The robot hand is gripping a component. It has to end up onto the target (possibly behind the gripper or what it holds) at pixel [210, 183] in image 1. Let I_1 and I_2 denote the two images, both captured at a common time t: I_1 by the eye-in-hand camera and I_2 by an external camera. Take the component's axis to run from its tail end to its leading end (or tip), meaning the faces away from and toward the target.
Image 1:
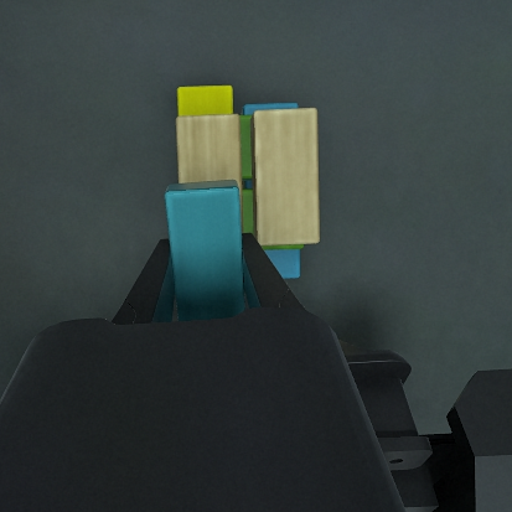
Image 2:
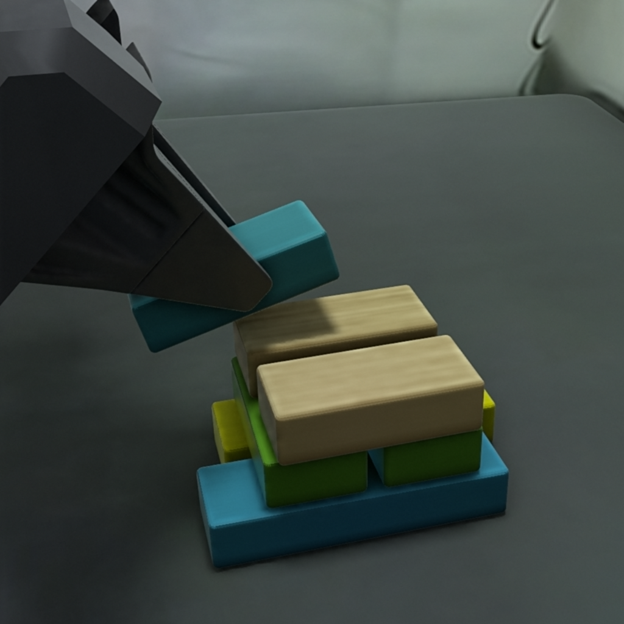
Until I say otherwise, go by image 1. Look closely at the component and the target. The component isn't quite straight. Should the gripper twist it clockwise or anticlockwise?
clockwise

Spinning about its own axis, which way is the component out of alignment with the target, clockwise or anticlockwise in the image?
It's out anticlockwise.

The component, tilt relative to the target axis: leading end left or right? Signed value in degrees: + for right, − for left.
+1

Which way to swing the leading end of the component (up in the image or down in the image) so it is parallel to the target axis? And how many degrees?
Down, 14°

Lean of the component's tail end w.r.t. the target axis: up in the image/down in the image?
Down

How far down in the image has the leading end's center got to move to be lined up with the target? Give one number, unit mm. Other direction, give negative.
-27

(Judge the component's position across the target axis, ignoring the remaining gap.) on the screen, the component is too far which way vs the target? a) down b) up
a
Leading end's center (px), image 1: [207, 250]
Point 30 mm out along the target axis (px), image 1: [211, 177]
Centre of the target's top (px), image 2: [333, 316]
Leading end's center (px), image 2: [238, 297]
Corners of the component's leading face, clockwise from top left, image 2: [140, 314], [316, 243], [342, 279], [152, 357]
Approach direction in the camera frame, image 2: [0.03, 0.87, 0.49]
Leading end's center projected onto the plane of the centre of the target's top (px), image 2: [240, 326]
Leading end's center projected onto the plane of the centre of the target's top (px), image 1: [207, 248]

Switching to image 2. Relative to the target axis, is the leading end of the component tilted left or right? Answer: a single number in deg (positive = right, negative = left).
+14
